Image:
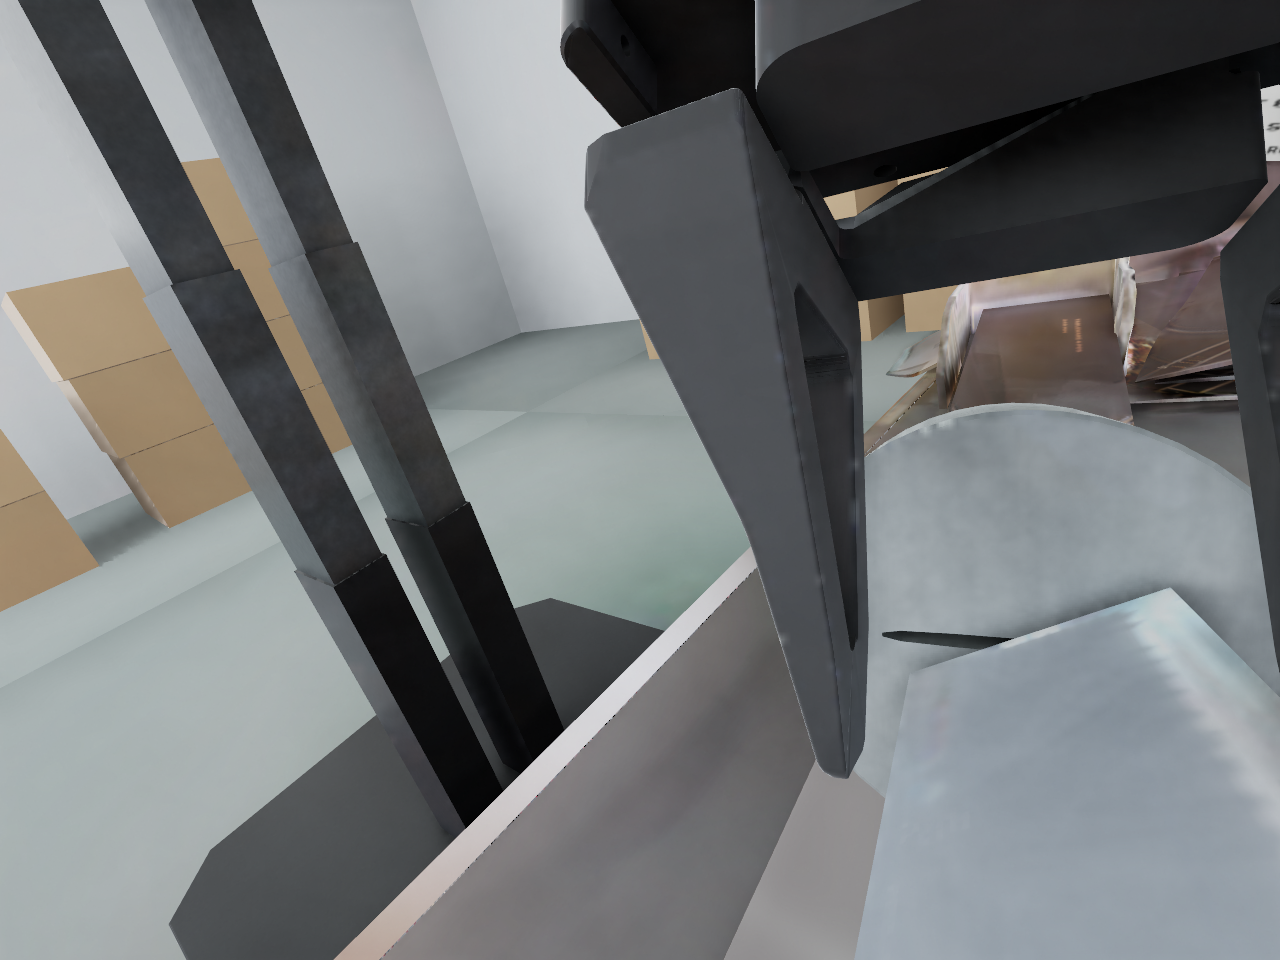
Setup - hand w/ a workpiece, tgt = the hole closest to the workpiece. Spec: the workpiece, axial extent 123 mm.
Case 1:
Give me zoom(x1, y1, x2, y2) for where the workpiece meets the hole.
zoom(760, 440, 1280, 960)
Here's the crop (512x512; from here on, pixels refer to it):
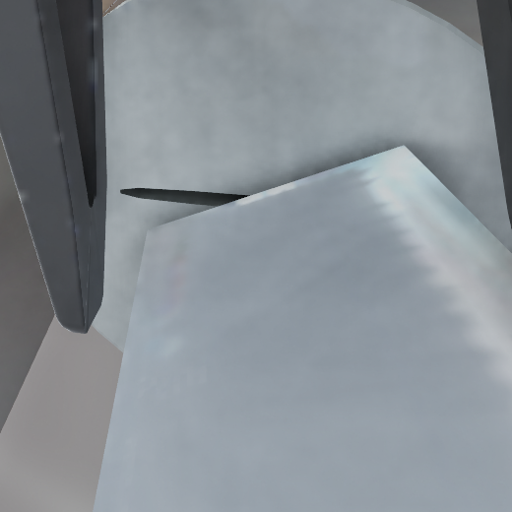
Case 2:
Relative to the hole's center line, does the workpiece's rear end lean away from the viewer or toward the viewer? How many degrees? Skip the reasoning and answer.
0 degrees
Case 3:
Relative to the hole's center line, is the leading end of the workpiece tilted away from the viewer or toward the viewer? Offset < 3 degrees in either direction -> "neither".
neither
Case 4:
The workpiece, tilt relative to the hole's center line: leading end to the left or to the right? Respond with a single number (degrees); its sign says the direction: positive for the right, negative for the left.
-1
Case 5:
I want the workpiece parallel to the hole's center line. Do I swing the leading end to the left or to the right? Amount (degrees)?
right, 1 degree
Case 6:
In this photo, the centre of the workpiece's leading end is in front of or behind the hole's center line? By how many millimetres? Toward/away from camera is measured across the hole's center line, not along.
in front, 3.1 mm
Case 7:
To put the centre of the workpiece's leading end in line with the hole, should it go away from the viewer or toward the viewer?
away
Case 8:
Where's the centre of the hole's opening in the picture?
(247, 202)
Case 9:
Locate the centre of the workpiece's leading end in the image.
(264, 192)
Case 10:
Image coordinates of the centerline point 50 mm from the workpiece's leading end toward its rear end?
(299, 336)
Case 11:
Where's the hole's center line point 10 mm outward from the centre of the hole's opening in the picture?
(250, 221)
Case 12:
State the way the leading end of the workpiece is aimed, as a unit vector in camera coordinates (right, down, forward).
[0.46, -0.14, 0.87]
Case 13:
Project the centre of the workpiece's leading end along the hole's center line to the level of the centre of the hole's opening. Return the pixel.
(263, 187)
